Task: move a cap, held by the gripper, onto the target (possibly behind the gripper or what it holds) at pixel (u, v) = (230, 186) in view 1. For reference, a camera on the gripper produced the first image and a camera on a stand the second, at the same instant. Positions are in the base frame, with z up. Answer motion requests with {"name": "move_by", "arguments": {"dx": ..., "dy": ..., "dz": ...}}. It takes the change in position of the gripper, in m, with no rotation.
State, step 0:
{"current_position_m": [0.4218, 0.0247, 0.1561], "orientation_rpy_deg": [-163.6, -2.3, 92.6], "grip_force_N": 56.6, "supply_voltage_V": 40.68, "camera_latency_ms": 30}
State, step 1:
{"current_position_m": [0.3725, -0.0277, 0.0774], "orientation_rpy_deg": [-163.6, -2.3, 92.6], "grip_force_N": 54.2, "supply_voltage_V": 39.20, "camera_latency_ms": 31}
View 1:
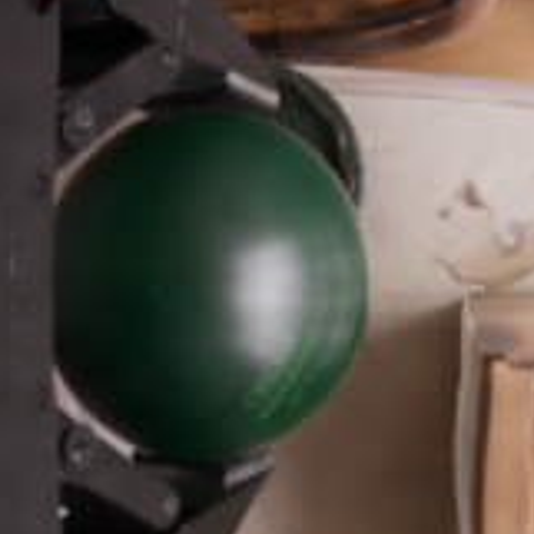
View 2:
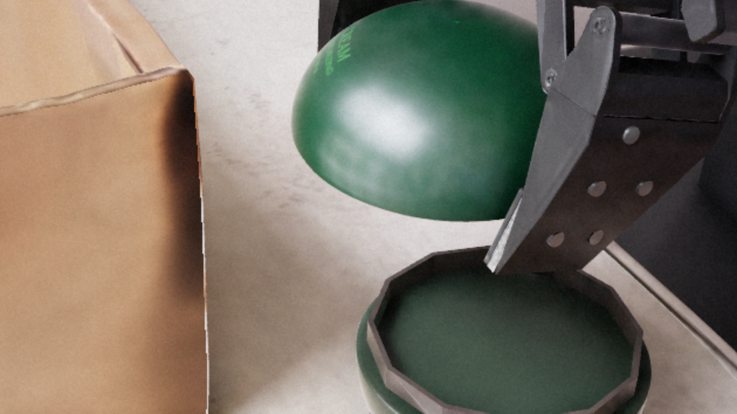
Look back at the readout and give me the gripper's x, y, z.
[0.3725, -0.0277, 0.0774]
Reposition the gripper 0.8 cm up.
{"name": "move_by", "arguments": {"dx": 0.0000, "dy": 0.0000, "dz": 0.0080}}
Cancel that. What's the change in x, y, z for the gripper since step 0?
[-0.0493, -0.0524, -0.0787]
